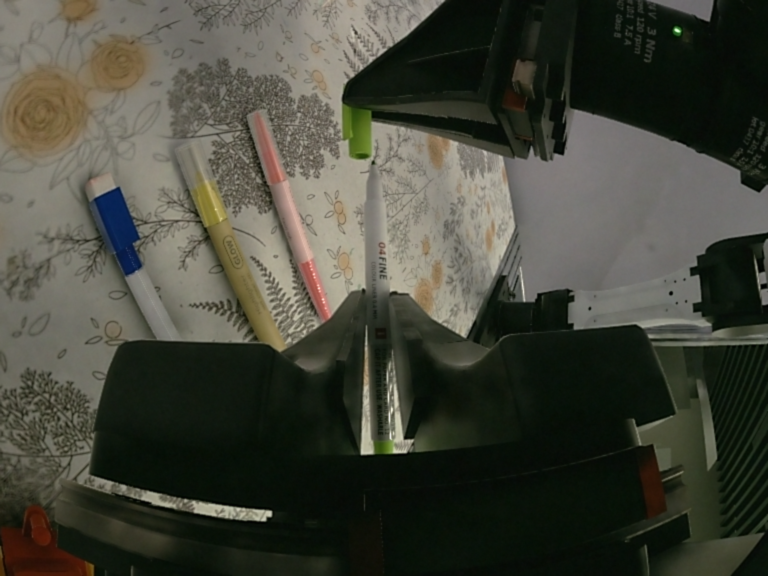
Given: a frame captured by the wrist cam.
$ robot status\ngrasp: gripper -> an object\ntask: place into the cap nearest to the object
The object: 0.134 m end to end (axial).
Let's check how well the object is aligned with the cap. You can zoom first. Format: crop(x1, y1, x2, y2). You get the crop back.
crop(300, 100, 400, 200)
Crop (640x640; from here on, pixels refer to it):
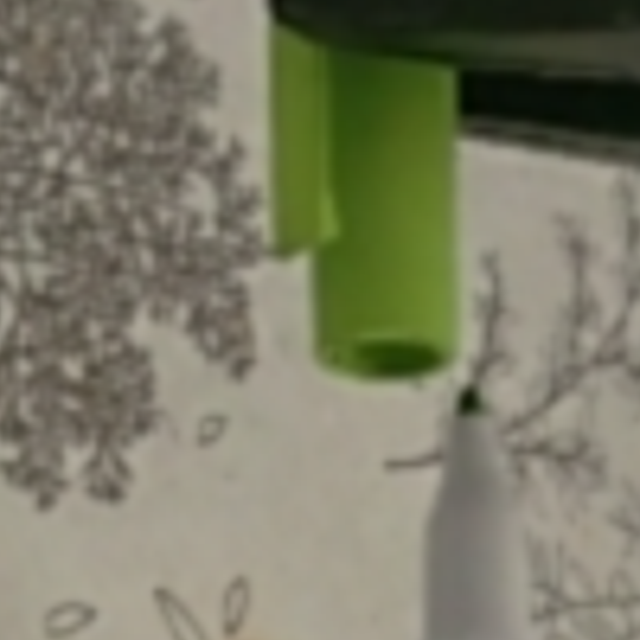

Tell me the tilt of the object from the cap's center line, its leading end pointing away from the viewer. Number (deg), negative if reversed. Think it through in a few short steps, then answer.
If it were straight, the object would be seen about 71° from end-on
It's seen about 59° from end-on
Its back end leans 71 - 59 = 12° toward the viewer, so its leading end points away from the viewer
Answer: 12
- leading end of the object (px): (469, 384)
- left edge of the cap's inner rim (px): (329, 359)
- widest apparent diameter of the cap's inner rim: 110 px
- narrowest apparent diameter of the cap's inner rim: 37 px
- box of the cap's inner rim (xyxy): [330, 339, 440, 376]
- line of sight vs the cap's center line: 70°
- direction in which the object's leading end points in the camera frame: [-0.04, -0.98, 0.19]
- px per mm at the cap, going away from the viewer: 4.4
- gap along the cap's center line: 2.9 mm
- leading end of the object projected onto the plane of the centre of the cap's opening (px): (468, 348)
